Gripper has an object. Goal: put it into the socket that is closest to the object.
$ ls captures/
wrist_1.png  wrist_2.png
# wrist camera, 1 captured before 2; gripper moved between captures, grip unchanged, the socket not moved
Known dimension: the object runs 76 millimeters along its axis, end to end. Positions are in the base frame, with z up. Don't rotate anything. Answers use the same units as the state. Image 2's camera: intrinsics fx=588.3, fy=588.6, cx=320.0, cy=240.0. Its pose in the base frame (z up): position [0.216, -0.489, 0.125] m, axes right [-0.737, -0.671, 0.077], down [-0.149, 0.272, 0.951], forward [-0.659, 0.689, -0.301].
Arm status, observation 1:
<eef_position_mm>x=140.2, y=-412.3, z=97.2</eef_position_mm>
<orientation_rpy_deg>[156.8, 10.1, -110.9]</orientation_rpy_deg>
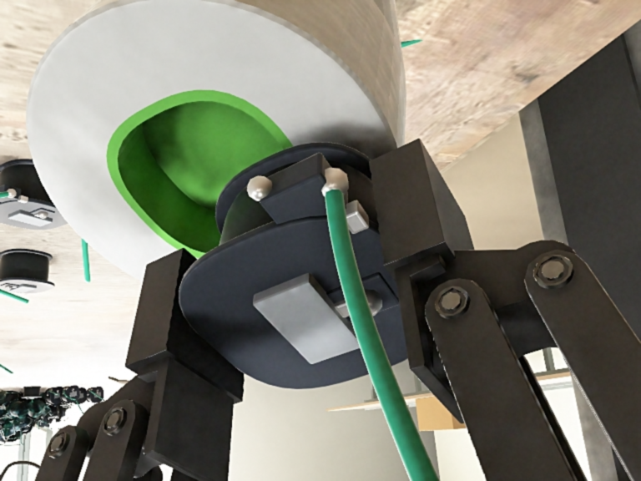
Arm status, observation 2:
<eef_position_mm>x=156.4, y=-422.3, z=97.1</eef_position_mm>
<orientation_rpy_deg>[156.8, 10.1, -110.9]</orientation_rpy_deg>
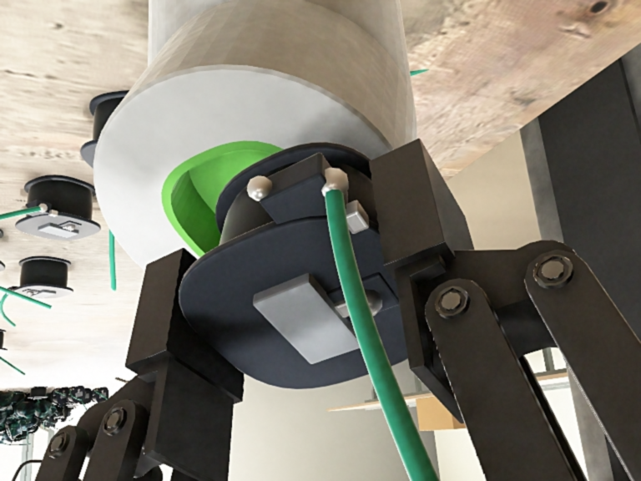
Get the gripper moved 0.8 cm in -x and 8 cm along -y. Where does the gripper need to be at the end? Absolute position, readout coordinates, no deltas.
x=148.4, y=-502.3, z=97.1
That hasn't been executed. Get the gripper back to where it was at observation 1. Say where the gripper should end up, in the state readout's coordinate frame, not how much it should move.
x=140.2, y=-412.3, z=97.2
